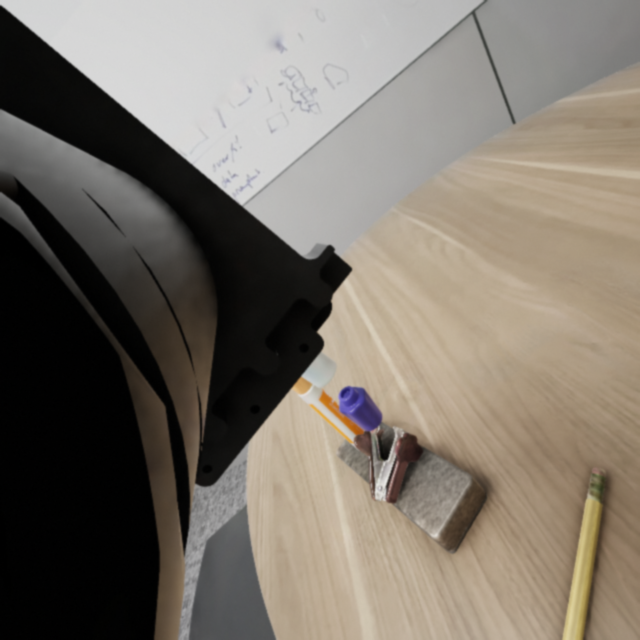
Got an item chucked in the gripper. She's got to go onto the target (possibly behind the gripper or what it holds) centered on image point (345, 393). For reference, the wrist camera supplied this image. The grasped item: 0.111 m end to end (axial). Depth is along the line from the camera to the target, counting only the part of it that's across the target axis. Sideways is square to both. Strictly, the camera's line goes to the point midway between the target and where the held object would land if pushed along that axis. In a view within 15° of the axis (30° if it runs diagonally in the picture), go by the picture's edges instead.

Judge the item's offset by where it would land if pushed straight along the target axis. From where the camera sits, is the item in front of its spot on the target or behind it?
behind
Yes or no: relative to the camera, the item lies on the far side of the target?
Yes
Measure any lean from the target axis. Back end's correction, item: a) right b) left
a
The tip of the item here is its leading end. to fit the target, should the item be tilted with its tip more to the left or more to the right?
left
